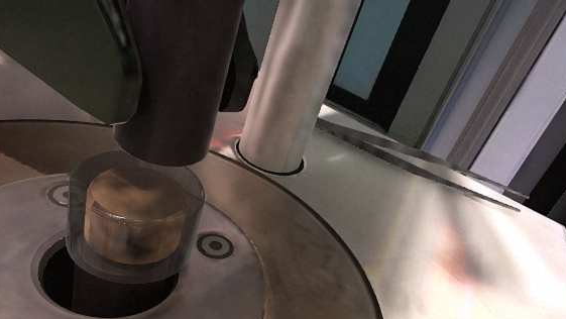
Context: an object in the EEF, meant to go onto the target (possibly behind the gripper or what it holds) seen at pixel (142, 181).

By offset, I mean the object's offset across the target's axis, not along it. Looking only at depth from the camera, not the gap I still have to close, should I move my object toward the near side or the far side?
Toward the near side.
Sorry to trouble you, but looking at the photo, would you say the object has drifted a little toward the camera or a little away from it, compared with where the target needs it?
away
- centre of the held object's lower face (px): (162, 142)
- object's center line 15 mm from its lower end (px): (174, 75)
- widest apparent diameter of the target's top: 136 px
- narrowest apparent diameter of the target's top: 73 px
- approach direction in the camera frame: [-0.38, 0.75, 0.54]
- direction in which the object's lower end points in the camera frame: [-0.39, 0.75, 0.54]
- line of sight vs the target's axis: 53 deg
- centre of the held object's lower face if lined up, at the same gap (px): (146, 157)
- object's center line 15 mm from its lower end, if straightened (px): (174, 75)
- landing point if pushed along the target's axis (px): (158, 165)
